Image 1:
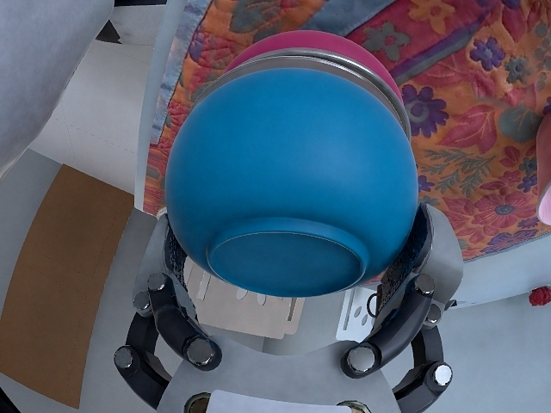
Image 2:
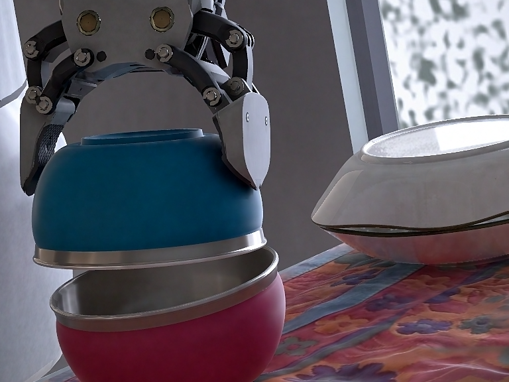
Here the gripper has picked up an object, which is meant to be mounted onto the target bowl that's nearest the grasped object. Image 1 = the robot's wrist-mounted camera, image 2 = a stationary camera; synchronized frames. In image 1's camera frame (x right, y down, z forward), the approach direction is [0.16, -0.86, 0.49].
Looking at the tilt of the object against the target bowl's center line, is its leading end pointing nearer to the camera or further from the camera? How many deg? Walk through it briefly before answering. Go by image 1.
If it were straight, the object would be seen about 51° from end-on
It's seen about 42° from end-on
Its rear end leans 51 - 42 = 9° nearer to the camera, so its leading end points further from the camera
Answer: Further, 9°
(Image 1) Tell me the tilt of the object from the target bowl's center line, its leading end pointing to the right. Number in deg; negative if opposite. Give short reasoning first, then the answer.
Leading end at [292, 165]
50 mm back along its center line: [287, 247]
If it were straight, that would be at [278, 253]
The difference has a component of 7.8 px to the right
At about 2.32 px/mm, that's 7.8 / 2.32 = 3.4 mm
Its rear end leans asin(3.4 / 50) = 4° that way, so its leading end points to the left
Answer: -4
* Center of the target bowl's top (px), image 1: [304, 149]
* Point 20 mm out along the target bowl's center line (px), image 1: [300, 176]
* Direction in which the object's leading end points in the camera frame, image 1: [0.09, -0.78, 0.62]
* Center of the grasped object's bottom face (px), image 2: [150, 251]
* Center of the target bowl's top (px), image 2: [163, 275]
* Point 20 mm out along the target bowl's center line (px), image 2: [156, 239]
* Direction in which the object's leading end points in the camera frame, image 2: [0.07, 0.99, 0.09]
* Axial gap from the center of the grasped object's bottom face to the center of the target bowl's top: 13.8 mm
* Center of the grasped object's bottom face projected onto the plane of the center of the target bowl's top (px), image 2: [155, 276]
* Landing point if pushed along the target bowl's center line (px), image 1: [295, 147]
